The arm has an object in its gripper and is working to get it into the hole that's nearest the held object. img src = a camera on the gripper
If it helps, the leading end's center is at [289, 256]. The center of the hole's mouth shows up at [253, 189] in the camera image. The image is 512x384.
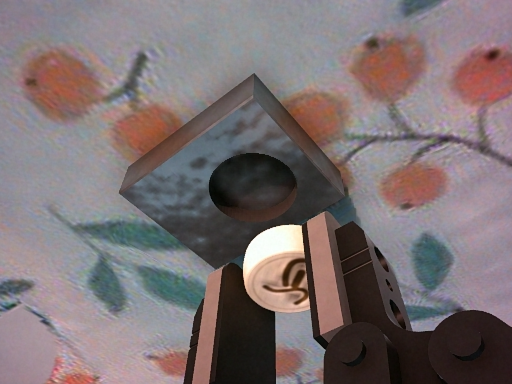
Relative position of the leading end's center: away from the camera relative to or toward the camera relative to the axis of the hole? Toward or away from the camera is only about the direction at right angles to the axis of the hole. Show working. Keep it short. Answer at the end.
Leading end at [289, 256], hole at [253, 189]
Gap along the axis ≈ 24.9 mm
Pushed straight in, it lands at [286, 199]
Its miss has a component of 9.7 px away from the camera
Scale that way ≈ 2.45 px/mm
Offset = 9.7 / 2.45 = 4.0 mm
So: Away
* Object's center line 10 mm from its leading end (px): [291, 283]
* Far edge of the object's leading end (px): [288, 287]
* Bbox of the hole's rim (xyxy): [208, 153, 297, 222]
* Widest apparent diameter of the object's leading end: 89 px
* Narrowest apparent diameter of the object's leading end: 63 px
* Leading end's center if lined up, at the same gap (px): [251, 247]
